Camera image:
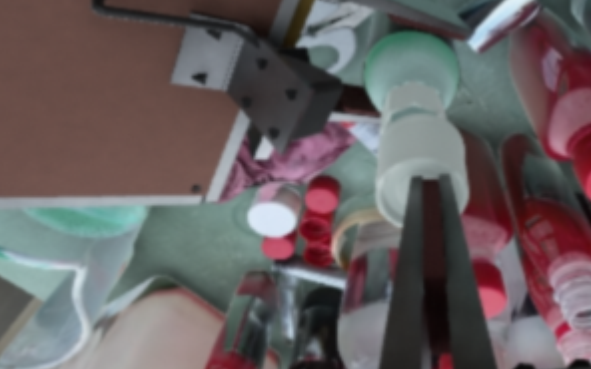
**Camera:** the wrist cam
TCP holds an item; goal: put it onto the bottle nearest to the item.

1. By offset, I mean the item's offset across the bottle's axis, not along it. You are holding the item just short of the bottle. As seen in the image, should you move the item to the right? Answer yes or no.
No
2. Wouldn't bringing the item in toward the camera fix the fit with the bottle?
Yes
